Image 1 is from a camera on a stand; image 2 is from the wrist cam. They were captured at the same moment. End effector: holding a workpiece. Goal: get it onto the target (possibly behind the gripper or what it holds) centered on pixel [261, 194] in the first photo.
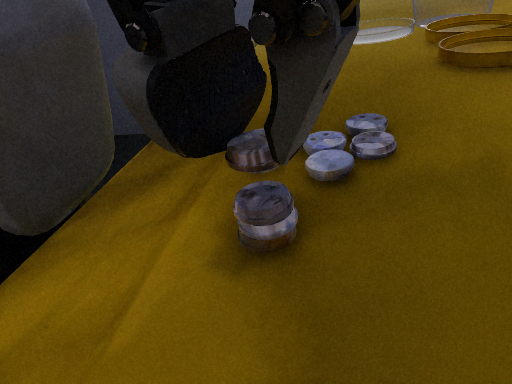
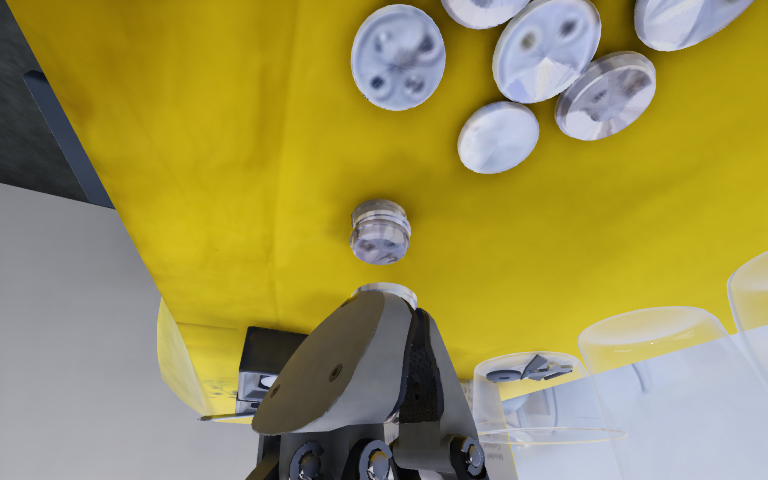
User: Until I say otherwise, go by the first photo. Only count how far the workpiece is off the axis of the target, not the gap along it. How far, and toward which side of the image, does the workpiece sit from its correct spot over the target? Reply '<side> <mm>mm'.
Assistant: right 2.4mm

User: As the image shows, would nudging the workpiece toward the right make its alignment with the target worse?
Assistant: Yes

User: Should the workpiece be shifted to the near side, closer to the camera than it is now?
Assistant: No
